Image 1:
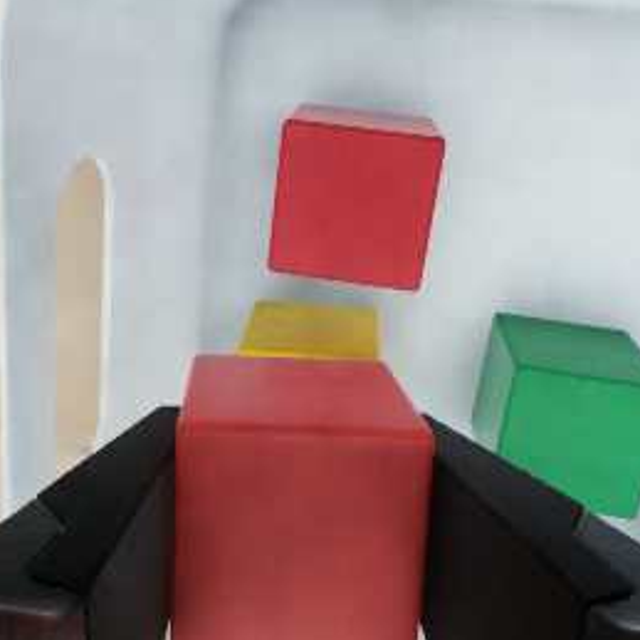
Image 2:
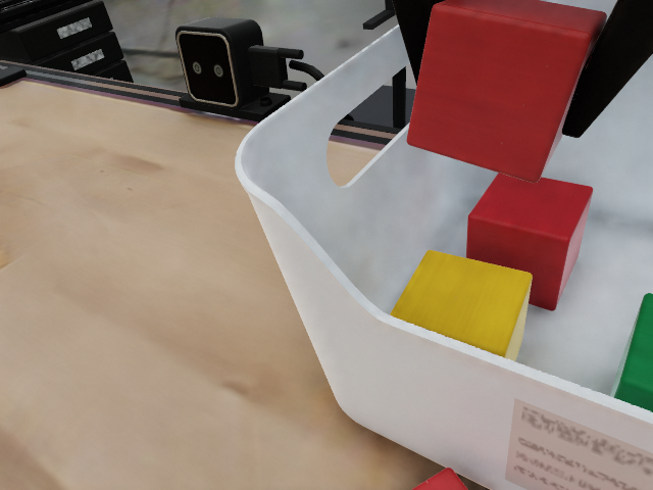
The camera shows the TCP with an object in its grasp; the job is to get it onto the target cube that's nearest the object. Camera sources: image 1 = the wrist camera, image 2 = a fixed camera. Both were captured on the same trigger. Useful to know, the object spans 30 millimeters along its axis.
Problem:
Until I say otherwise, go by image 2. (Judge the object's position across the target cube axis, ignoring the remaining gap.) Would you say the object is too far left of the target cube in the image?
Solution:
No
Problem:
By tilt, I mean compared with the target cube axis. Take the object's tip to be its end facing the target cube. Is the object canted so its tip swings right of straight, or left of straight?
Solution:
Left
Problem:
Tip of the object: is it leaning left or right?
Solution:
Left.
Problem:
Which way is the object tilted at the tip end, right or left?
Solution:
Left
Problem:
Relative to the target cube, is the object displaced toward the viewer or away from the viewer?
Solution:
Away from the viewer
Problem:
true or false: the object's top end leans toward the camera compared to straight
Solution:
false
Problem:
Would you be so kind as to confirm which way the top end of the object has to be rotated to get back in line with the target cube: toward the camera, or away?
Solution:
Toward
